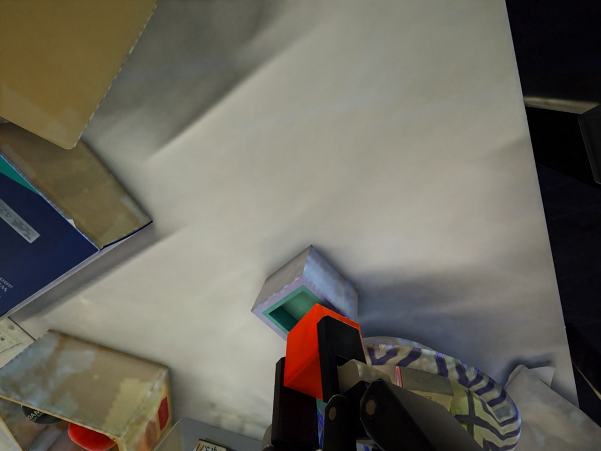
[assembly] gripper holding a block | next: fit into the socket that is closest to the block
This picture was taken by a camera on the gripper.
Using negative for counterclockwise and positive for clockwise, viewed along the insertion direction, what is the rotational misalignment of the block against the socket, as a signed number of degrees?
-12°
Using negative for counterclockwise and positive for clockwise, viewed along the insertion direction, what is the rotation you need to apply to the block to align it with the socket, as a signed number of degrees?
+12°
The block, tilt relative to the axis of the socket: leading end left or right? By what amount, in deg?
Left, 10°
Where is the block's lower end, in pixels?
(322, 328)
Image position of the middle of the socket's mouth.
(302, 318)
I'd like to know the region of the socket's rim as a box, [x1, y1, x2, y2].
[268, 290, 339, 343]
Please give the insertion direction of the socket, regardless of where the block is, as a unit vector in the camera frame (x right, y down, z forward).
[0.19, -0.45, 0.87]
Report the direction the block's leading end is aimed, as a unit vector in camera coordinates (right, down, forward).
[0.01, -0.49, 0.87]
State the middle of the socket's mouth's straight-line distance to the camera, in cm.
17.3 cm
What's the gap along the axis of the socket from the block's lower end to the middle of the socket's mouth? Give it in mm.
6.3 mm
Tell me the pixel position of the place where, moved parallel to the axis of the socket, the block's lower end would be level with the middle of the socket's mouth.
(323, 320)
